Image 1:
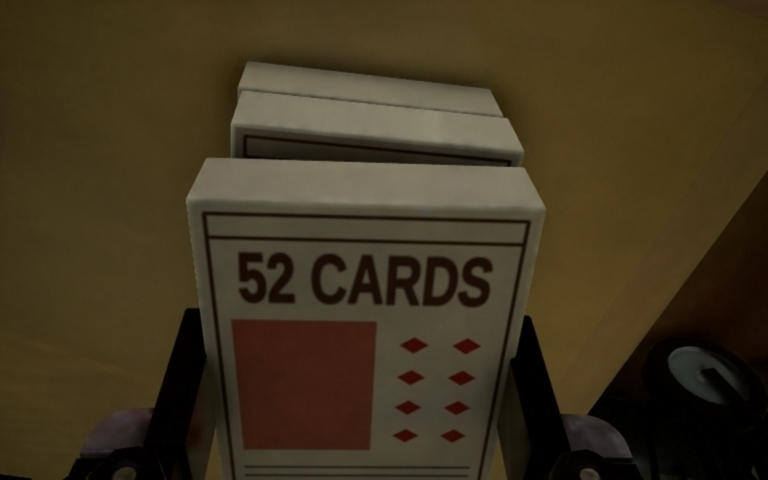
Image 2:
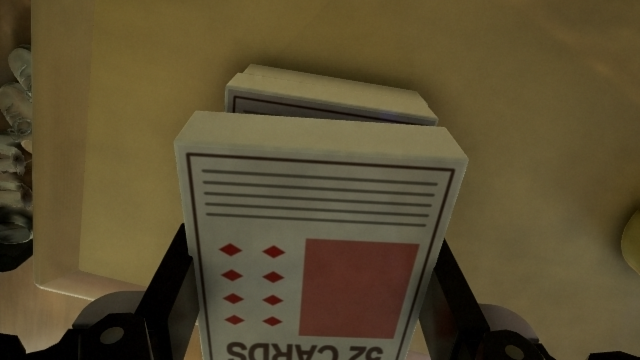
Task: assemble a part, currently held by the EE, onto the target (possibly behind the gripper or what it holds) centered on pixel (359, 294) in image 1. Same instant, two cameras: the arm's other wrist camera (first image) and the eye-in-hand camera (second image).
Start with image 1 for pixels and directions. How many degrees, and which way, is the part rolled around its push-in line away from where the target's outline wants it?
5° counterclockwise.
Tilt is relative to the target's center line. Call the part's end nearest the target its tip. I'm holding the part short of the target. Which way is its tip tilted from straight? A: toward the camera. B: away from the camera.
B
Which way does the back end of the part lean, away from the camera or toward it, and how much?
Toward the camera, 4 degrees.
